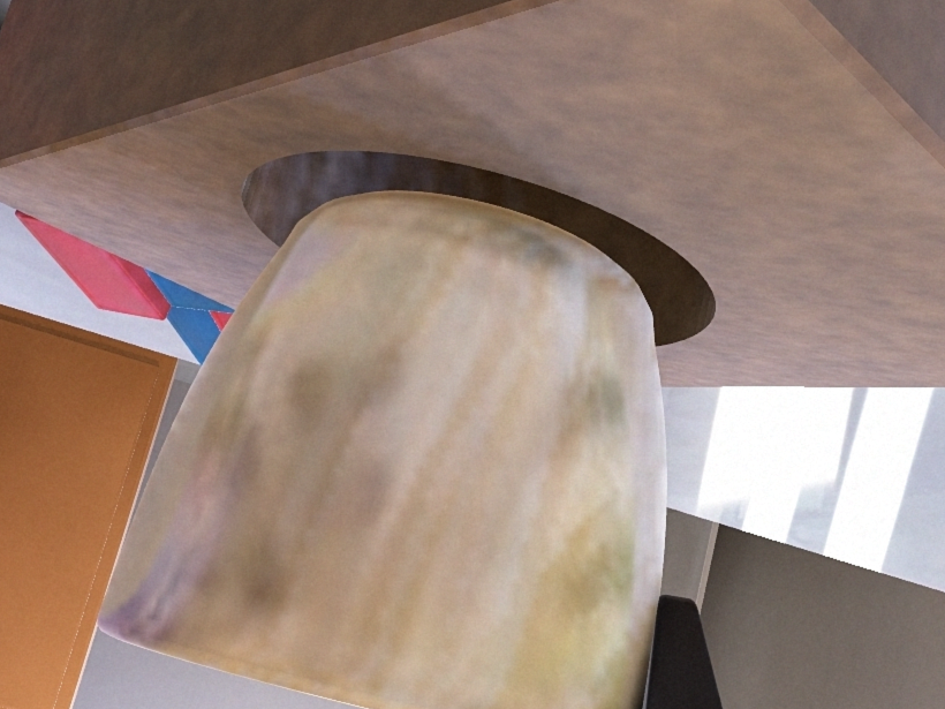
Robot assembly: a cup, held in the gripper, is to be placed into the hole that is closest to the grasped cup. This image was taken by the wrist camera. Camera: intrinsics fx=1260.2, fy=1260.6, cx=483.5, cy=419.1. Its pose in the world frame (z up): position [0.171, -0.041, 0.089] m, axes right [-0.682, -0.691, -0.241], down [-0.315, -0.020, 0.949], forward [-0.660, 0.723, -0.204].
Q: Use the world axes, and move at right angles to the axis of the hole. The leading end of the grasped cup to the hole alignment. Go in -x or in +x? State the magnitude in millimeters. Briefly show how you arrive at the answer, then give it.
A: Move right ≈ -0.1 mm, along [-0.76, -0.65, 0.00]
Move away from the camera ≈ 10.5 mm, along [-0.65, 0.76, 0.00]
x: -0.1 × -0.76 + 10.5 × -0.65 = -6.7 mm
Answer: -x, 6.7 mm
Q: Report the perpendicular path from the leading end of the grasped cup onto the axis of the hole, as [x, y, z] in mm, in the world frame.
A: [-6.7, 8.1, 0.0]
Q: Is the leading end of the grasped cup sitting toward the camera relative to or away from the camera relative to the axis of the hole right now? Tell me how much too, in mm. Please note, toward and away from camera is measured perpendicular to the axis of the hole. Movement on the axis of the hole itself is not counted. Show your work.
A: Leading end at [480, 251], hole at [476, 264]
Gap along the axis ≈ 1.9 mm
Pushed straight in, it lands at [484, 236]
Its miss has a component of 29.5 px toward the camera
Scale that way ≈ 2.82 px/mm
Offset = 29.5 / 2.82 = 10.5 mm
Answer: toward, 10.5 mm
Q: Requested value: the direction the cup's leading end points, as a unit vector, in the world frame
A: [0.01, -0.01, -1.00]
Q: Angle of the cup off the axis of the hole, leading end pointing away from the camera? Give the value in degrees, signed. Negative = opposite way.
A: -1
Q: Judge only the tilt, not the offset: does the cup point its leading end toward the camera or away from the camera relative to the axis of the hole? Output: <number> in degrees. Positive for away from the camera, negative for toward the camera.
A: -1
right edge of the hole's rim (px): [707, 326]
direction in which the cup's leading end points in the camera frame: [0.24, -0.95, 0.19]
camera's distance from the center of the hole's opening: 15.4 cm
